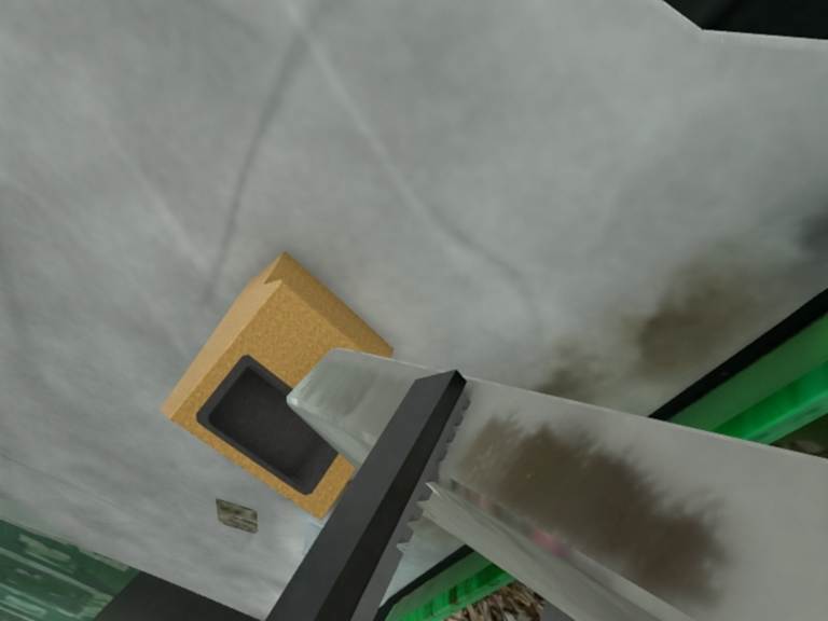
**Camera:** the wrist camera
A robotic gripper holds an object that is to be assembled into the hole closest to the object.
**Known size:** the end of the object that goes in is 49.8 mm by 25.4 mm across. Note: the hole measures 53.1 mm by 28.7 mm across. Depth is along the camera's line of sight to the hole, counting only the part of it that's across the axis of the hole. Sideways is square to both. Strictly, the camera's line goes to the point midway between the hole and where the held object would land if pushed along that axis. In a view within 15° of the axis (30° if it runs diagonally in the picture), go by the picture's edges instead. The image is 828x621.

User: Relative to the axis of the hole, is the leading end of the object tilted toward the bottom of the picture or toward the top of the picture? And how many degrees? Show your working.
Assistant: Leading end at (348, 413)
50 mm back along its center line: (409, 444)
If it were straight, that would be at (415, 433)
The difference has a component of 12.5 px toward the bottom of the picture
At about 3.46 px/mm, that's 12.5 / 3.46 = 3.6 mm
Its back end leans asin(3.6 / 50) = 4° that way, so its leading end points toward the top of the picture
=> Up, 4 deg

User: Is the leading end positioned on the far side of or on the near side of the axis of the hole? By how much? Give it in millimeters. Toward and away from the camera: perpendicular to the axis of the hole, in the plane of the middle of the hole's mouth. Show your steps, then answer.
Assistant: Leading end at (348, 413), hole at (277, 427)
Gap along the axis ≈ 42.9 mm
Pushed straight in, it lands at (308, 401)
Its miss has a component of 19.0 px to the far side
Scale that way ≈ 2.2 px/mm
Offset = 19.0 / 2.2 = 8.6 mm
=> Far side, 8.6 mm

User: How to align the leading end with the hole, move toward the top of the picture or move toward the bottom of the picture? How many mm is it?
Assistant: Down, 14.8 mm

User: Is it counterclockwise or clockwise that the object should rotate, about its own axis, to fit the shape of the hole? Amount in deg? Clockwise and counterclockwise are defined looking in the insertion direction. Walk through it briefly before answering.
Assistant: Across its leading end, its midline runs from (324, 439) to (370, 387)
Matched to the hole, that would run from (327, 441) to (368, 385)
So it's rolled about 6° clockwise
=> Counterclockwise, 6 deg

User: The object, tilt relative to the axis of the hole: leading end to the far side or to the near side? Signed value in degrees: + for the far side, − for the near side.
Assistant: 1
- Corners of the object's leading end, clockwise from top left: (335, 351), (403, 421), (360, 473), (286, 404)
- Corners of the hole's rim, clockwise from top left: (249, 362), (342, 433), (304, 489), (204, 420)
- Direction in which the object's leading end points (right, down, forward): [-0.46, -0.02, 0.89]
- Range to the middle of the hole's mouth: 25.2 cm
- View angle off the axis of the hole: 19 deg
